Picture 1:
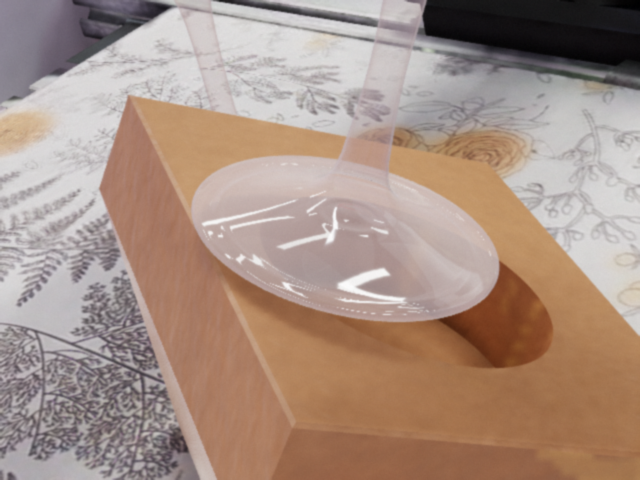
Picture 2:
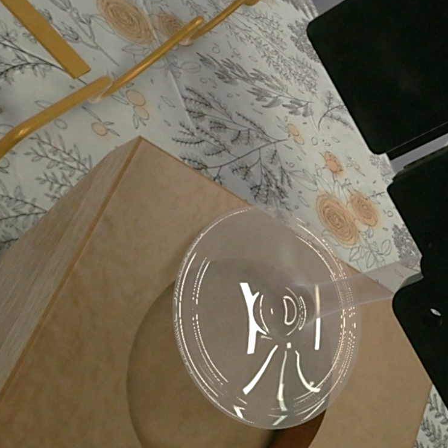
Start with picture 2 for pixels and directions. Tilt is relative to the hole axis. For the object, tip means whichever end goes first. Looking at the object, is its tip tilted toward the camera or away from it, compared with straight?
toward
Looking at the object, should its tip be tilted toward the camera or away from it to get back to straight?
away
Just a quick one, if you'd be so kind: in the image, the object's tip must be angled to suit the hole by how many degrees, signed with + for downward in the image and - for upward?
-7°
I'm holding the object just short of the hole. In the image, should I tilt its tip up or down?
Up
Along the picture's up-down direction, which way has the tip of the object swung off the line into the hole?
Downward
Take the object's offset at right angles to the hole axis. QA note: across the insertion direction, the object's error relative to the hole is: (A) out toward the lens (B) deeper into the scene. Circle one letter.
B
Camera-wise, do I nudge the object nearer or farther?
nearer
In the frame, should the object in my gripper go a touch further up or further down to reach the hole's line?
down
